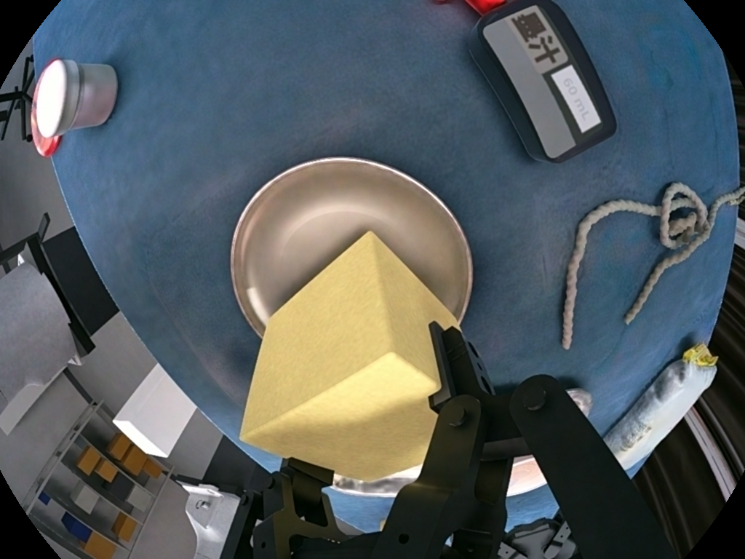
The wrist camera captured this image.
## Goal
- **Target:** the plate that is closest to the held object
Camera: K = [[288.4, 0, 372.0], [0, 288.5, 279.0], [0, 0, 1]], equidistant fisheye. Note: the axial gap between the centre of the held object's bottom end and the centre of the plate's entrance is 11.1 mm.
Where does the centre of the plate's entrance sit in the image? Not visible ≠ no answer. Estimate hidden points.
(343, 292)
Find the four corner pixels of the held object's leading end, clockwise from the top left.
(267, 318), (370, 228), (456, 317), (360, 378)
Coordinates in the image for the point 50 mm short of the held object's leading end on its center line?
(371, 404)
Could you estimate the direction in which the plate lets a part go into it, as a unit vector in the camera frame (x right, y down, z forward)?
[0.09, -0.46, 0.89]
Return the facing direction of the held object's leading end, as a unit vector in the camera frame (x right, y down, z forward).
[-0.08, -0.55, 0.83]
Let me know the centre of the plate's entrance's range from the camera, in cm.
15.2 cm
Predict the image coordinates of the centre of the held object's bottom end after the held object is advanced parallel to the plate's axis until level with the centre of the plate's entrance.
(366, 307)
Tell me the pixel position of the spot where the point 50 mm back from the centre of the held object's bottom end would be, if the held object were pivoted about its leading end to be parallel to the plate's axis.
(349, 396)
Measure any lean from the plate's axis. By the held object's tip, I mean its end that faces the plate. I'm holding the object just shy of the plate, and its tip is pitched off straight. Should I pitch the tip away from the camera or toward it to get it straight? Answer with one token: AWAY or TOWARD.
AWAY
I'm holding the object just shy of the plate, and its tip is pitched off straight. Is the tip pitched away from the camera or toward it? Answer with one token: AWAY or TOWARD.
TOWARD
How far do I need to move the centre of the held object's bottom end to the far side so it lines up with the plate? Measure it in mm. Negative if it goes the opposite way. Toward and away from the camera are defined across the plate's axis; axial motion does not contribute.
-5.8
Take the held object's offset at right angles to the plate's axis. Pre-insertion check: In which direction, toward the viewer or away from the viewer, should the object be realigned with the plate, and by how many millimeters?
Toward the viewer, 5.8 mm
